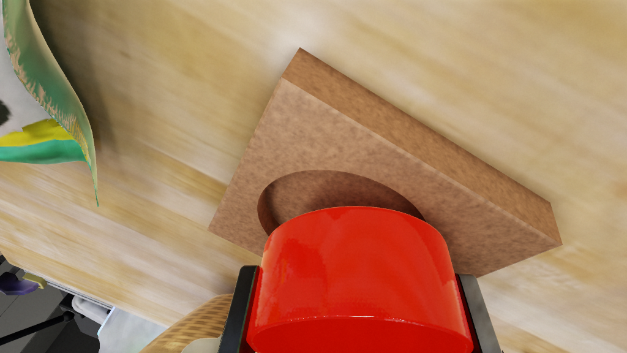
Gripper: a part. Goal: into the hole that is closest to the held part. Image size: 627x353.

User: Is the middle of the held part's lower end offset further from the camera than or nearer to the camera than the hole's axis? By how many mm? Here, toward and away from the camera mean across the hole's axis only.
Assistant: Nearer, 2 mm
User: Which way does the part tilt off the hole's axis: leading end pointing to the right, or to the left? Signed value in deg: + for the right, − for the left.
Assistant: -12
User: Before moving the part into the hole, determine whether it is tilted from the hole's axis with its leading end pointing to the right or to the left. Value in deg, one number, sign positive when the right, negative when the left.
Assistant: -12
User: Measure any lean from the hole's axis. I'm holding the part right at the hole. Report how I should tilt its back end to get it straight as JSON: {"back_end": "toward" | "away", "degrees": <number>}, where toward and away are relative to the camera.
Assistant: {"back_end": "toward", "degrees": 3}
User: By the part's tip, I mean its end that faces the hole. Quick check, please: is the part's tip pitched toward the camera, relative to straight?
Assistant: Yes
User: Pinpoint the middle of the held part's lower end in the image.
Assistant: (353, 254)
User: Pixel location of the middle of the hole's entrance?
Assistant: (338, 232)
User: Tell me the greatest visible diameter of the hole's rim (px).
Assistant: 177 px
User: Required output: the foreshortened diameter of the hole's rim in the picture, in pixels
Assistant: 101 px
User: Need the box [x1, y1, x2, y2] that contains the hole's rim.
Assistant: [257, 169, 430, 277]
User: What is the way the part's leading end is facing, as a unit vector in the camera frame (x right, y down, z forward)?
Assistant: [0.05, -0.77, 0.64]
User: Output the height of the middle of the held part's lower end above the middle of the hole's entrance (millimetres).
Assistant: 9 mm
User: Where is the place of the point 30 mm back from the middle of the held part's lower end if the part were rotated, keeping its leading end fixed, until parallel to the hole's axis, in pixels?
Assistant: (337, 330)
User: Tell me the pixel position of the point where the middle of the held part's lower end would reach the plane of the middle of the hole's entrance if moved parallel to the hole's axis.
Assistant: (357, 234)
